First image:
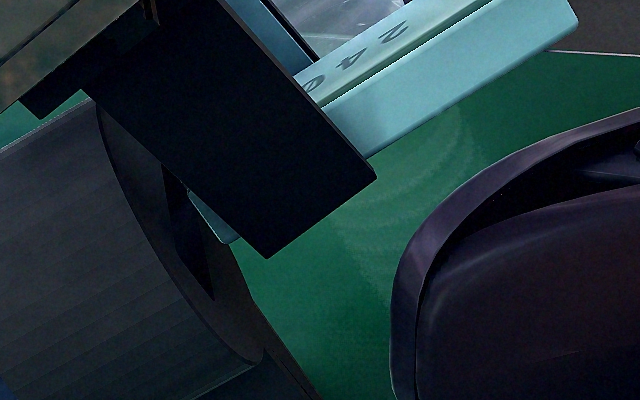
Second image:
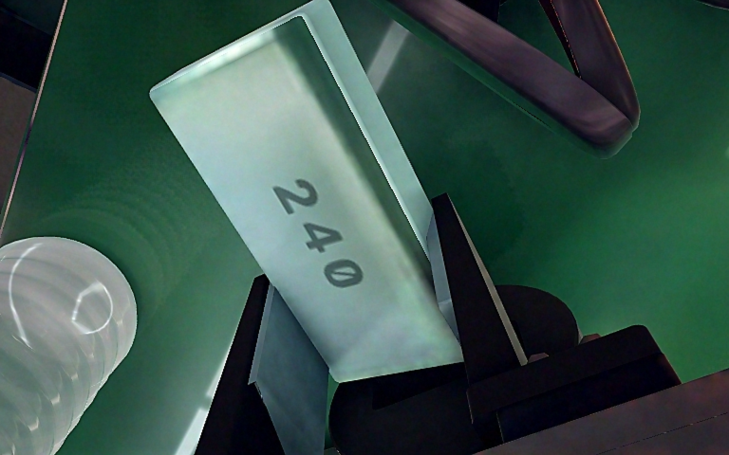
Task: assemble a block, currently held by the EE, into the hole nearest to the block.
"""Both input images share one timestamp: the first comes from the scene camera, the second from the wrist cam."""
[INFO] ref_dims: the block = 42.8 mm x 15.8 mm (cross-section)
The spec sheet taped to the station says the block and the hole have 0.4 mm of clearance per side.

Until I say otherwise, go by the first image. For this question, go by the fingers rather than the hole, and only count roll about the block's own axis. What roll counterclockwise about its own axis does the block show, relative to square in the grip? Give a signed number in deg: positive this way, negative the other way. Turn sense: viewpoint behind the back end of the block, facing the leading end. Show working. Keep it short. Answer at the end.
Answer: Across its leading end, its midline runs from [189, 163] to [227, 216]
Square in the fingers, that would run from [189, 166] to [227, 212]
So it's rolled about 15° clockwise
=> -15

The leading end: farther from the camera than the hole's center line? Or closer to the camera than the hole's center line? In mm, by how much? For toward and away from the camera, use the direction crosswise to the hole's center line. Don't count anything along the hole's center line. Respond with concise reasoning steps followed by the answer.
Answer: The first image: leading end at [208, 189], hole at [185, 224]
The second image: leading end at [411, 353], hole at [444, 364]
Let g be the gap along the axis, d the offset away from the first image's camera, and s the offset downward in the first image
s ≈ -4.4 mm
In the first image it looks 8.6 mm out along the axis: 0.98 g + 0.21 d = 8.6
In the second image it looks -6.4 mm across the axis (right is positive): -0.71 d + 0.7 s = -6.4
Solving: g = 7.8 mm, d = 4.7 mm
=> 4.7 mm farther

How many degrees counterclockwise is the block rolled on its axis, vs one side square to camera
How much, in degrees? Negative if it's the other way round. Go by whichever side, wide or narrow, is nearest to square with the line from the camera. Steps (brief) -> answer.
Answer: Across its leading end, its midline runs from [189, 163] to [227, 216]
Square to the camera, that would run from [190, 161] to [226, 218]
So it's rolled about 14° counterclockwise
=> 14

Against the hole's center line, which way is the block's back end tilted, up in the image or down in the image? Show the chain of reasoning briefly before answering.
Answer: Leading end at [208, 189]
50 mm back along its center line: [391, 75]
If it were straight, that would be at [396, 83]
The difference has a component of 9.4 px up in the image
At about 4.39 px/mm, that's 9.4 / 4.39 = 2.1 mm
Its back end leans asin(2.1 / 50) = 2° that way, so its leading end points down in the image
=> Up

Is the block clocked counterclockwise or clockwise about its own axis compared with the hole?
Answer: Clockwise
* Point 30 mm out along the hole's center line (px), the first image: [298, 160]
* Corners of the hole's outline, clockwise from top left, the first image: [158, 152], [194, 200], [215, 304], [176, 253]
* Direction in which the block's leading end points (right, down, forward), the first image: [-0.84, 0.52, 0.15]
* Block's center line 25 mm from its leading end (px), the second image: [369, 280]
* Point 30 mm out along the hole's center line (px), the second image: [394, 275]
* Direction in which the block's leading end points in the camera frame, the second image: [0.45, 0.81, 0.38]
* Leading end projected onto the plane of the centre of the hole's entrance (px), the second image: [423, 375]
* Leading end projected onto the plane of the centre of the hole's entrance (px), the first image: [180, 206]
